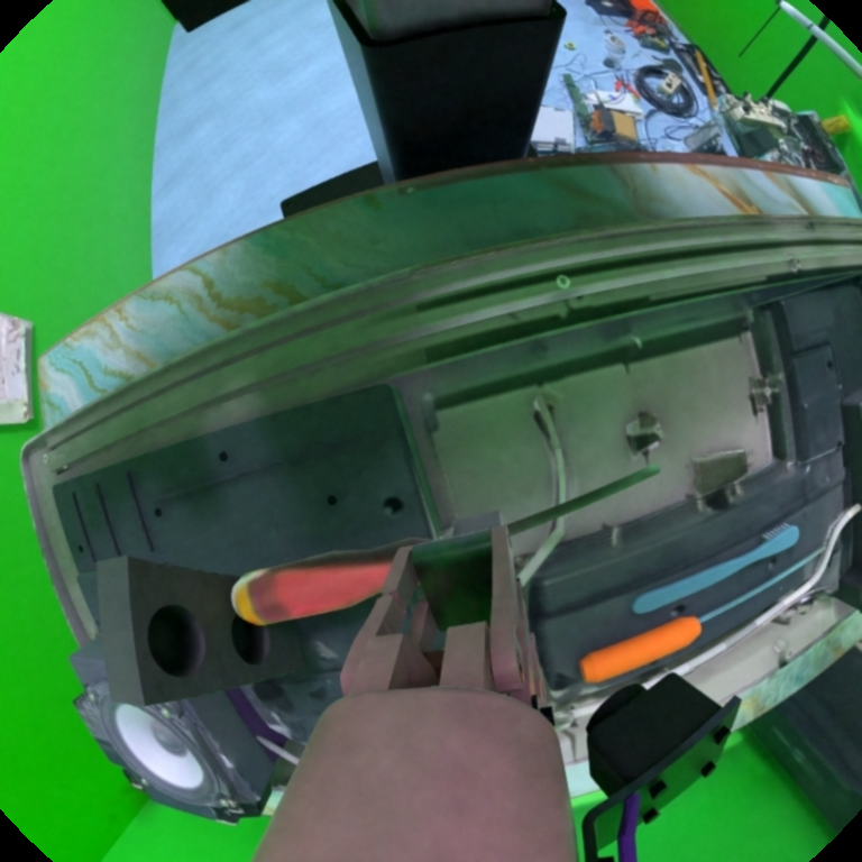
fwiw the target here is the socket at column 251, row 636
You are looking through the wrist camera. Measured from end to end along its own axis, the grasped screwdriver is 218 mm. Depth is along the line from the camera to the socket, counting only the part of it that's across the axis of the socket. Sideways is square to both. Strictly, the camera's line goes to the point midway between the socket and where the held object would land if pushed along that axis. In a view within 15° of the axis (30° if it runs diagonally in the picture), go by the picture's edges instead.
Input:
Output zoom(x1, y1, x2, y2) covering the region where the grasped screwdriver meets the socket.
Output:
zoom(170, 440, 420, 690)
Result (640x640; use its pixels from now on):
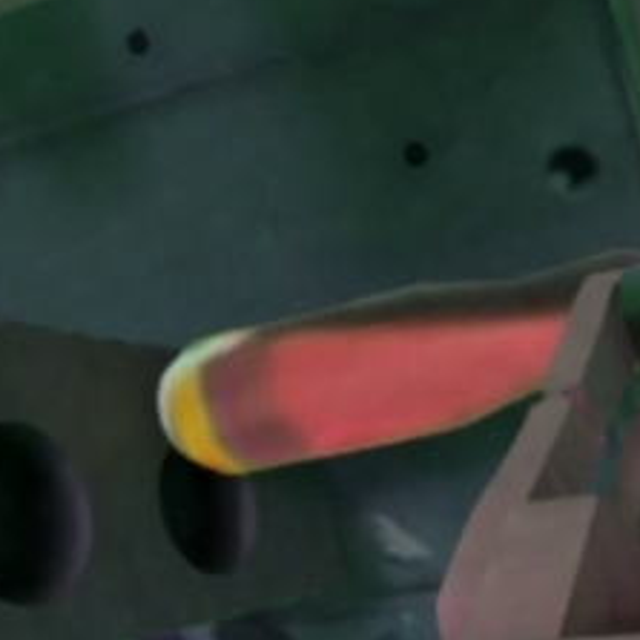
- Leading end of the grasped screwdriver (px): x=191, y=411
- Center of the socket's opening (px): x=210, y=502
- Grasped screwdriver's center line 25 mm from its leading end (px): x=294, y=392
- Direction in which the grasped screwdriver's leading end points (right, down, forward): [-0.95, 0.30, 0.05]
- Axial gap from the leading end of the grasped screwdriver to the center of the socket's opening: 1 mm
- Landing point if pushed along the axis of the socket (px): x=187, y=412
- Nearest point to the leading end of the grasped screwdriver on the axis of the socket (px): x=214, y=501
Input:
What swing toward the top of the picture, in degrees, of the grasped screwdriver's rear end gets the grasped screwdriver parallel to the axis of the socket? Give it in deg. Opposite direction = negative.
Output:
-1
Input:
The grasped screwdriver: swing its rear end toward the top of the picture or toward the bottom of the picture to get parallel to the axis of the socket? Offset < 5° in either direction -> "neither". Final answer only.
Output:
neither
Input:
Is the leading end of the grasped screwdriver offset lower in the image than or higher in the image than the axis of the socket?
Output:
Higher
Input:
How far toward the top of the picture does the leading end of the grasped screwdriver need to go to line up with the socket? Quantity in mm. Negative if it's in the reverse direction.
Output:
-19
